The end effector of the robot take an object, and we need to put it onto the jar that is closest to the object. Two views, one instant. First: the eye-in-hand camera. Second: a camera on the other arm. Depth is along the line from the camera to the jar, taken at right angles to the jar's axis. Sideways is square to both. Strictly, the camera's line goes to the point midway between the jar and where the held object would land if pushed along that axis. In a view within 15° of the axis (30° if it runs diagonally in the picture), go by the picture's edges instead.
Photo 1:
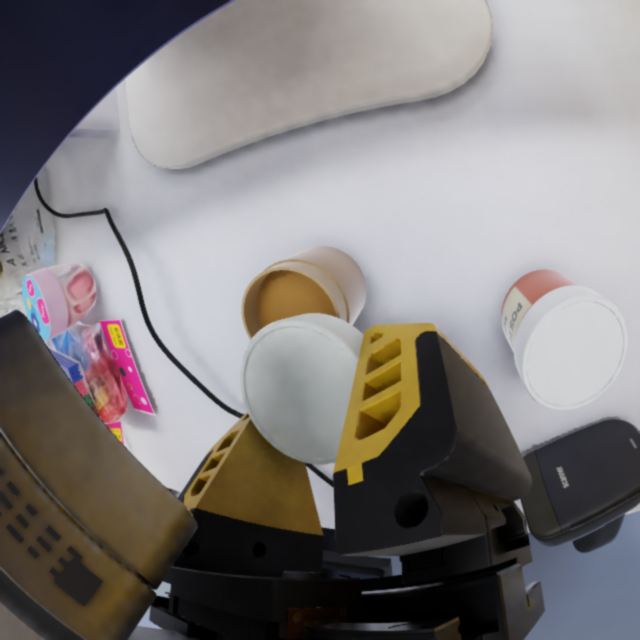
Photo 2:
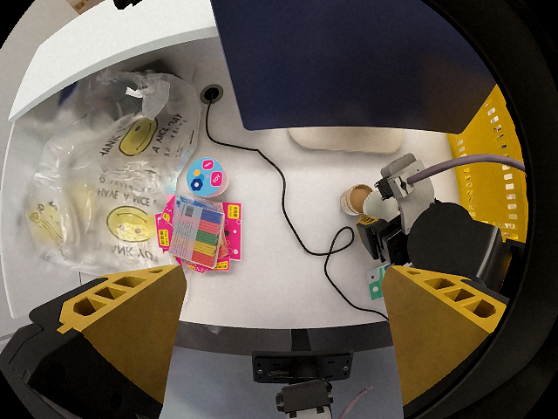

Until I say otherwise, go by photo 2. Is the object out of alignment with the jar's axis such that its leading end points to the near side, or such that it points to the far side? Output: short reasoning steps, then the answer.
Leading end at [379, 209]
10 mm back along its center line: [381, 207]
If it were straight, that would be at [382, 208]
The difference has a component of 0.5 px to the near side
At about 0.58 px/mm, that's 0.5 / 0.58 = 0.9 mm
Its back end leans asin(0.9 / 10) = 5° that way, so its leading end points to the far side
=> Far side

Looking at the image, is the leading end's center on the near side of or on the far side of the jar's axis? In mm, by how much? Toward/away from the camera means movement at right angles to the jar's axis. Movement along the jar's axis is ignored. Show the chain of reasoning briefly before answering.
Photo 2: leading end at [379, 209], jar at [362, 198]
Photo 1: leading end at [319, 384], jar at [287, 320]
Let g be the gap along the axis, d the offset away from photo 2's camera, and s the offset downward in photo 2
s ≈ 21.7 mm
In photo 2 it looks 21.3 mm out along the axis: 0.37 g + 0.93 d - 0.07 s = 21.3
In photo 1 it looks 7.2 mm out along the axis: 0.53 g - 0.78 d + 0.31 s = 7.2
Solving: g = 23.3 mm, d = 15.3 mm
=> Far side, 15.3 mm

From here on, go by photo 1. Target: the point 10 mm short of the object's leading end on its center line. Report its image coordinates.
[306, 392]

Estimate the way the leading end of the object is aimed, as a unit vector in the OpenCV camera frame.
[0.46, -0.15, 0.88]

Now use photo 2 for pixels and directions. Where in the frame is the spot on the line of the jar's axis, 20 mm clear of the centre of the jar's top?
[367, 197]

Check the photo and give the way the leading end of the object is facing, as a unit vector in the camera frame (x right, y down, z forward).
[0.14, 0.27, 0.95]

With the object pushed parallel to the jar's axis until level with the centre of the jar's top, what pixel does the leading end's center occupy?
[373, 210]

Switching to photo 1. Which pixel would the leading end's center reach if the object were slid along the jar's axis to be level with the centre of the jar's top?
[336, 356]
